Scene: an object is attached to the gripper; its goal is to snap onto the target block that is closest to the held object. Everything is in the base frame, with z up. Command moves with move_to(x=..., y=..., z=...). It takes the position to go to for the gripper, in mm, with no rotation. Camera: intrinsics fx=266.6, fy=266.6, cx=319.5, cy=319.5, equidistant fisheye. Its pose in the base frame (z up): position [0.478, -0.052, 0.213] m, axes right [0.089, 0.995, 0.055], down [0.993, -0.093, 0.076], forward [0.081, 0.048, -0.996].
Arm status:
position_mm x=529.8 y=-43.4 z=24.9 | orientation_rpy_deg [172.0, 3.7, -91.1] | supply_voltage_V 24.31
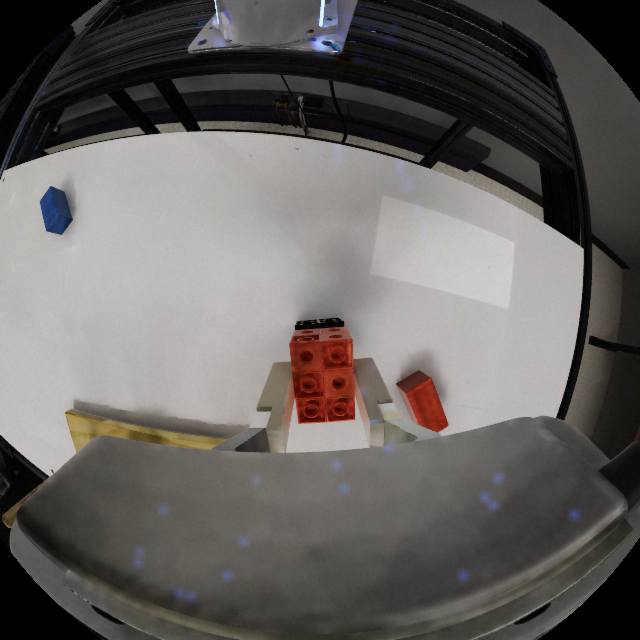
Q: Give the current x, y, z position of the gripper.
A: x=529.8 y=-43.4 z=24.9
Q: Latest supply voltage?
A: 24.31 V
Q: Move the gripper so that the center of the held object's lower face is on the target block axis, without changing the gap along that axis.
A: move_to(x=526.6, y=-43.1, z=24.9)
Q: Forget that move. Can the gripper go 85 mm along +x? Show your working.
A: Now at x=529.8 y=-43.4 z=24.9
Move by x=85.0 y=0.0 z=0.0
x: 529.8 + 85.0 = 614.8
y: -43.4 + 0.0 = -43.4
z: 24.9 + 0.0 = 24.9
Answer: move_to(x=614.8, y=-43.4, z=24.9)
